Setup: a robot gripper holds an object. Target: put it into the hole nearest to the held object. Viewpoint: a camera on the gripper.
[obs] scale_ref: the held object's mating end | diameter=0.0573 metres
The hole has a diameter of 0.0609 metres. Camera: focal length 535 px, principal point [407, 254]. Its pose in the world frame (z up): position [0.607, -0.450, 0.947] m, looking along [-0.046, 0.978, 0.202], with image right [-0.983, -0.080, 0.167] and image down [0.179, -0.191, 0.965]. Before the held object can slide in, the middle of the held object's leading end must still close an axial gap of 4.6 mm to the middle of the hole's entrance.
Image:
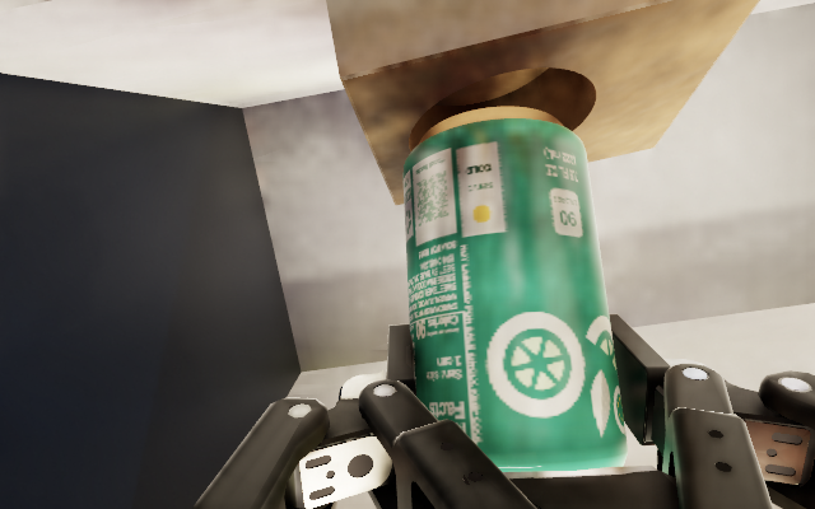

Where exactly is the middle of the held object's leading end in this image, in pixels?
[490, 142]

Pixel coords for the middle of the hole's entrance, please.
[500, 126]

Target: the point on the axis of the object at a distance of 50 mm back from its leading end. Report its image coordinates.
[503, 294]

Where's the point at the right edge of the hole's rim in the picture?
[596, 98]

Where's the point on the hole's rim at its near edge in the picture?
[489, 77]

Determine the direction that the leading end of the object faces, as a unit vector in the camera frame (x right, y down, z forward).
[-0.04, -0.97, 0.26]

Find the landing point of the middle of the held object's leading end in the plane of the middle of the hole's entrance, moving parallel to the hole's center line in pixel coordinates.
[486, 129]

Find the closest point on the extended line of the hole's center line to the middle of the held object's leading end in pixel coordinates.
[504, 139]

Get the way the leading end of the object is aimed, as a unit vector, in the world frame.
[-0.14, 0.44, -0.89]

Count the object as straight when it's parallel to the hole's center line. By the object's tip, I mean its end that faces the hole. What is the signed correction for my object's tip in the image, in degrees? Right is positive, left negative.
-8°

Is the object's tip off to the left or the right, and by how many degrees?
The right, 8°

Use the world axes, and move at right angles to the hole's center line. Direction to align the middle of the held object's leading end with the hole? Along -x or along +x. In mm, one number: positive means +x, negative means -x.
-5

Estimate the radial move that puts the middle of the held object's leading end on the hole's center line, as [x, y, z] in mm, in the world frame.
[-4.6, -0.4, -0.2]

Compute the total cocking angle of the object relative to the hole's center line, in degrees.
8°
